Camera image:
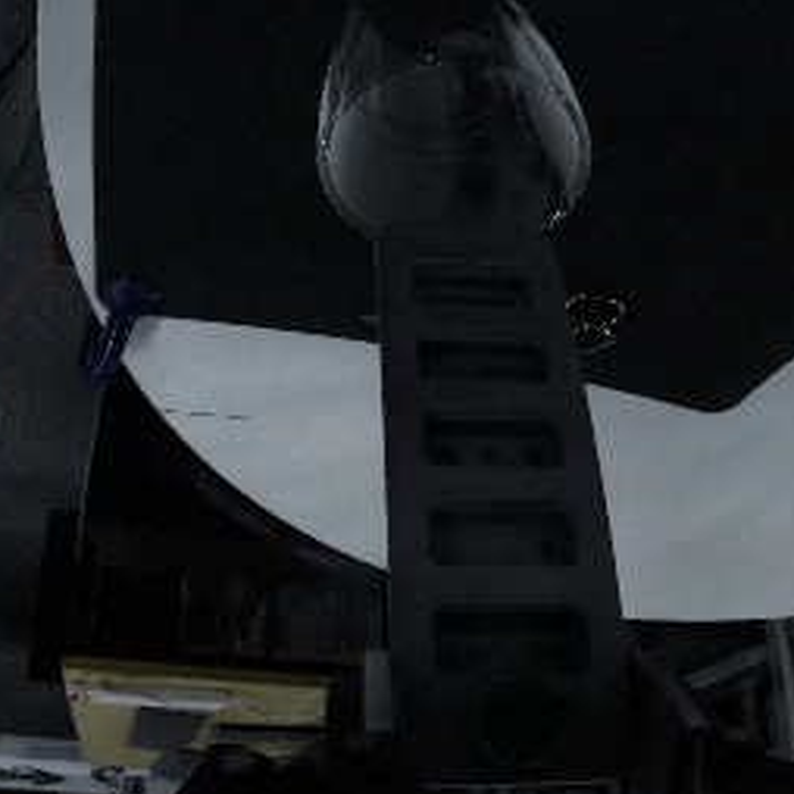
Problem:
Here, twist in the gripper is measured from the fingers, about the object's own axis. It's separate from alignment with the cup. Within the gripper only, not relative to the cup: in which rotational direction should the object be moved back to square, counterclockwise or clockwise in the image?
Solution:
Counterclockwise
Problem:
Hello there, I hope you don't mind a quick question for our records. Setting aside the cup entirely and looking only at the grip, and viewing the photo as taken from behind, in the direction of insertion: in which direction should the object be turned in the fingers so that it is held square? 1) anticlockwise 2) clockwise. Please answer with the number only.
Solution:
1
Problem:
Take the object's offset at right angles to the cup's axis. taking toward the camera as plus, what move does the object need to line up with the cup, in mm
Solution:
+9.4 mm
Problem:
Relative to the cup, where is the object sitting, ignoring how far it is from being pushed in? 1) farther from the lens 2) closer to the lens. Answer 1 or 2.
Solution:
1
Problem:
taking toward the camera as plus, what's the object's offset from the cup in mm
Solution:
-9.4 mm
